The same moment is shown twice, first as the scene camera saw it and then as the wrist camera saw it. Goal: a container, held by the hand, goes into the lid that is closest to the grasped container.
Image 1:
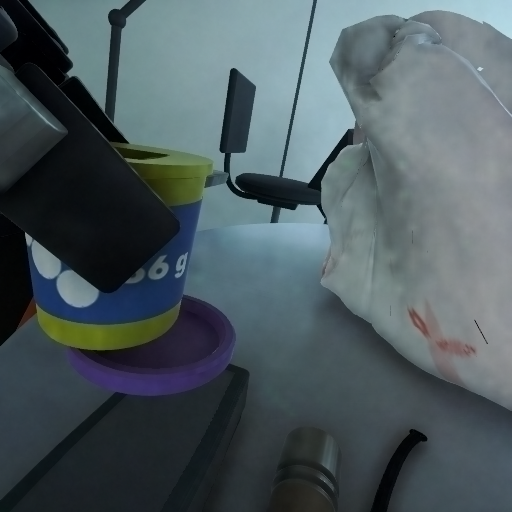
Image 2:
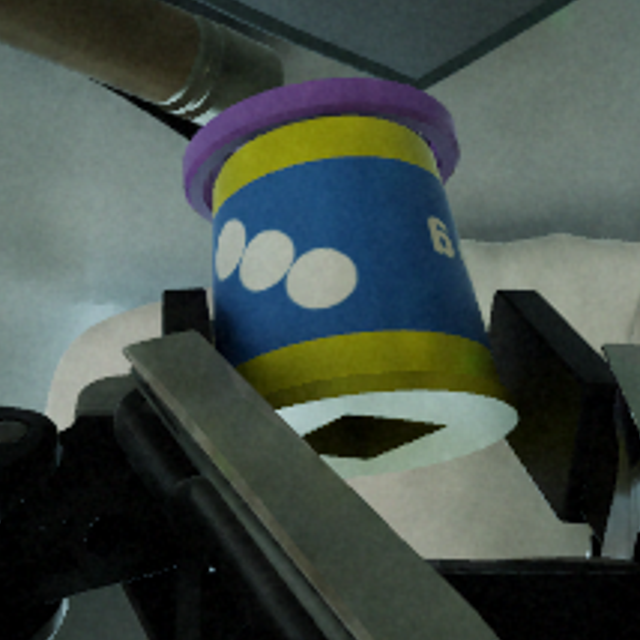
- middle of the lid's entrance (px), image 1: (156, 324)
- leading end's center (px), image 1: (113, 313)
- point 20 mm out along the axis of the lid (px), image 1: (161, 267)
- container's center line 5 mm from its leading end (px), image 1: (113, 298)
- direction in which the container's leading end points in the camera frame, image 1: [-0.13, 0.93, 0.33]
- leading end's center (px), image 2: (322, 175)
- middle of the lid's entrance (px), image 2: (320, 182)
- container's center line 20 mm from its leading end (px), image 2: (336, 280)
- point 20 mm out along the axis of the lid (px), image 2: (332, 280)
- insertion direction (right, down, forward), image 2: [-0.06, -0.92, 0.38]
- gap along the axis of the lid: 5.7 mm
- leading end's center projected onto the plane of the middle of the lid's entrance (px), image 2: (318, 147)
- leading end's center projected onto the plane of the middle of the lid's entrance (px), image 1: (112, 330)
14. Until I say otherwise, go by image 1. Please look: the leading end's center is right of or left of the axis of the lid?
left
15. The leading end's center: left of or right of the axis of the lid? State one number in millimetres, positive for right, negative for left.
-12.8
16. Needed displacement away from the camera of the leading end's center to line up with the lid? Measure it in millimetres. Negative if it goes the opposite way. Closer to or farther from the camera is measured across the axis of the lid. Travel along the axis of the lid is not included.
+3.2
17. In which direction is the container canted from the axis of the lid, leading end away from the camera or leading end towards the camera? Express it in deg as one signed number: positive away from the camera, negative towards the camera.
0
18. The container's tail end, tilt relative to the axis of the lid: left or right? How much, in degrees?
2° left
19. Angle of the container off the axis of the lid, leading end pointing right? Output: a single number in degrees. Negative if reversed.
+2
